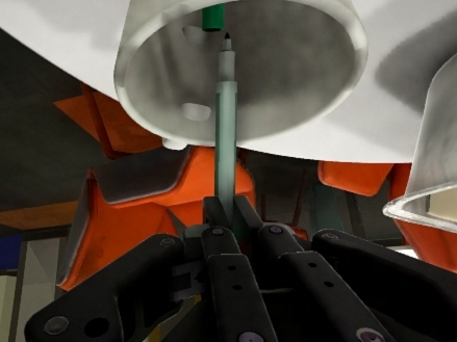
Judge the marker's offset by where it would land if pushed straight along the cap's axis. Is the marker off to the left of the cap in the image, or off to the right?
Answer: It's off to the right.
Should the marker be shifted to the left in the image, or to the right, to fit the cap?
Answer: It should be shifted to the left.
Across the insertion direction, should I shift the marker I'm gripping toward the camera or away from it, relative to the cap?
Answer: I should shift it away from the camera.
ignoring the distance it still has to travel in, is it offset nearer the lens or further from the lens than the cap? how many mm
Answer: nearer the lens, 6 mm
